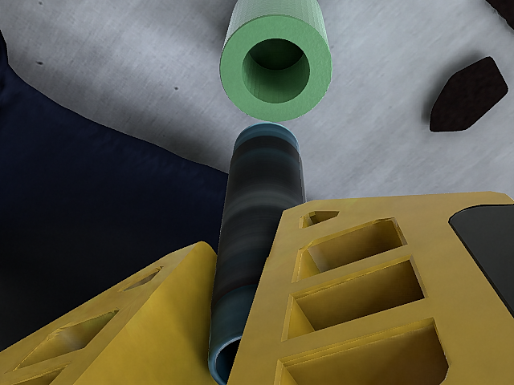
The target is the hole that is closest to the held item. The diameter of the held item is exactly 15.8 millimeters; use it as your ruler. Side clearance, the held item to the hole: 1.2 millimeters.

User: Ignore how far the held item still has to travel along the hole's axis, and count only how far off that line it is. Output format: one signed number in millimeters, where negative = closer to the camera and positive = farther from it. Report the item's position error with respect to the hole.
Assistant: 6

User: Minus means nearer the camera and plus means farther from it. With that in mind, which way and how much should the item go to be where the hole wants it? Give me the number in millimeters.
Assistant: -6 mm

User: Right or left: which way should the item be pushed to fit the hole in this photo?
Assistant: It should be pushed to the right.

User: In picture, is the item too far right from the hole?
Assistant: No

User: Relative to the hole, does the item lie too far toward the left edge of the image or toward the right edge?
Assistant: It lies too far toward the left edge.
